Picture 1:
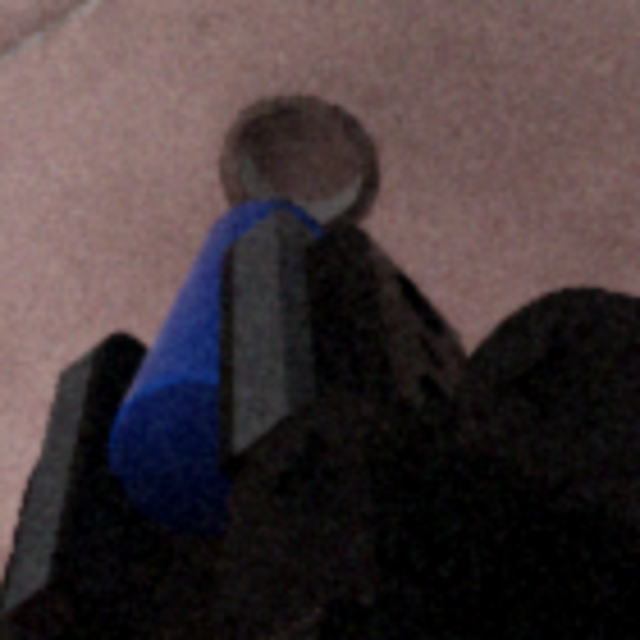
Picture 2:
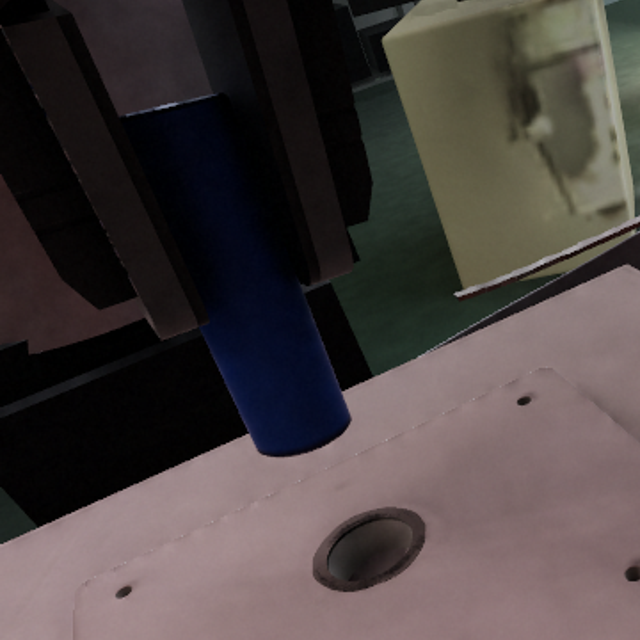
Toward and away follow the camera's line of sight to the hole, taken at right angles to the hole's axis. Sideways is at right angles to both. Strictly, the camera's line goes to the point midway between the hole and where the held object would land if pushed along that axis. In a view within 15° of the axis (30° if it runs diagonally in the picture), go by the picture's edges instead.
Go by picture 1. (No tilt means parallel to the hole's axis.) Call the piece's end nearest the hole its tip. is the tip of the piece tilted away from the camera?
yes

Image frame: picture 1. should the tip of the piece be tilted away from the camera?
no

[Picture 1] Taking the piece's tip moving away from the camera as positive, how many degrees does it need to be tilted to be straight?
-7.5°
